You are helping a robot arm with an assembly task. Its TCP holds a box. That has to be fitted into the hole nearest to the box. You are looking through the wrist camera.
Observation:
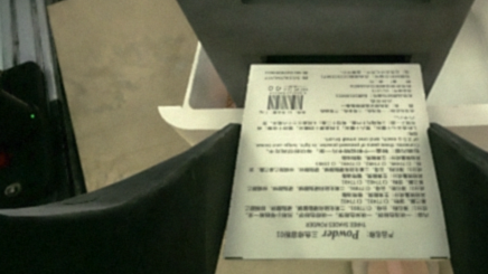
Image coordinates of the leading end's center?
[335, 72]
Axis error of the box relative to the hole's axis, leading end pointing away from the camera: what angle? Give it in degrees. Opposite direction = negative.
-1
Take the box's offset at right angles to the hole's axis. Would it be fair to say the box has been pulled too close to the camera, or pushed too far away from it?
pulled
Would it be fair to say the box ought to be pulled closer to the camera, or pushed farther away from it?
pushed
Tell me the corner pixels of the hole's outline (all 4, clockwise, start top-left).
[259, 55], [412, 54], [406, 71], [265, 71]
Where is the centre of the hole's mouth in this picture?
[335, 63]
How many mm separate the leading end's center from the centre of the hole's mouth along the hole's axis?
14.3 mm
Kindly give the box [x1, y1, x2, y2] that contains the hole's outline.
[259, 54, 412, 71]
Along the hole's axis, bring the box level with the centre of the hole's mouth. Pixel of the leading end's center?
[335, 47]
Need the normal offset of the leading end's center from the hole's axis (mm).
14.7 mm
